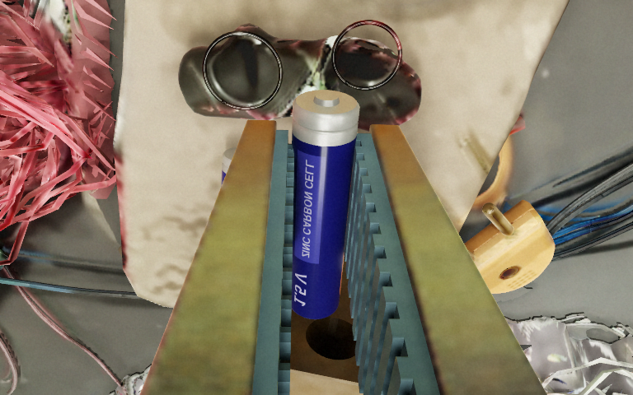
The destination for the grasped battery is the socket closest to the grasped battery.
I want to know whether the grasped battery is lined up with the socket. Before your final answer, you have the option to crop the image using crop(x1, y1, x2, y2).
crop(180, 95, 480, 395)
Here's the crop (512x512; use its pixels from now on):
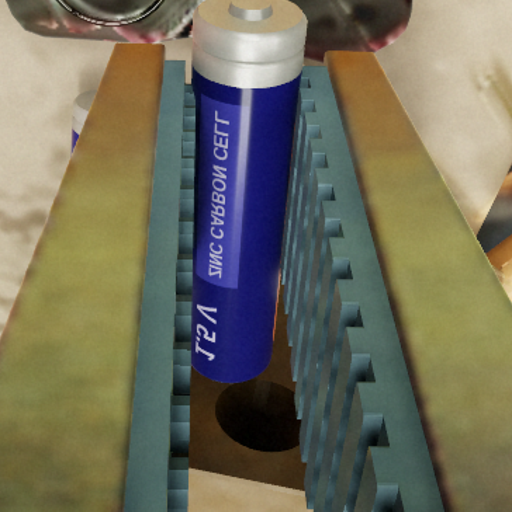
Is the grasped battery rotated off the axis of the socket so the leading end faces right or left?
right
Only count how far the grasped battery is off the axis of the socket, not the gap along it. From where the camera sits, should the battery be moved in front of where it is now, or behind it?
behind
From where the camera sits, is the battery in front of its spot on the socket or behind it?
in front
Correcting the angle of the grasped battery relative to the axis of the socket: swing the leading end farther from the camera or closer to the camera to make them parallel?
closer
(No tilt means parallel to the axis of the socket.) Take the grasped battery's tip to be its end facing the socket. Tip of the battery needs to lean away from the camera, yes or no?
No
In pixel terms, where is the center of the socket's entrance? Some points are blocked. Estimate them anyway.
(263, 414)
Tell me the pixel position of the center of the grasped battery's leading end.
(229, 352)
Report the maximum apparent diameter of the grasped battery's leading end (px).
86 px
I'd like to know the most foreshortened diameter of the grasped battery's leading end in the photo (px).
64 px
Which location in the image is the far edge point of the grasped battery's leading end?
(235, 322)
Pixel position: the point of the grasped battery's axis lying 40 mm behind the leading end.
(248, 47)
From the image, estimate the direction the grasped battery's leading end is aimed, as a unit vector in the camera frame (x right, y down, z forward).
[-0.05, 0.83, 0.56]
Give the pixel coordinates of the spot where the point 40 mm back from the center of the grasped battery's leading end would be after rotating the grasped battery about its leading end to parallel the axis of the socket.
(287, 33)
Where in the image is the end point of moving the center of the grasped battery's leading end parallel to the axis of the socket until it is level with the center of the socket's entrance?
(216, 420)
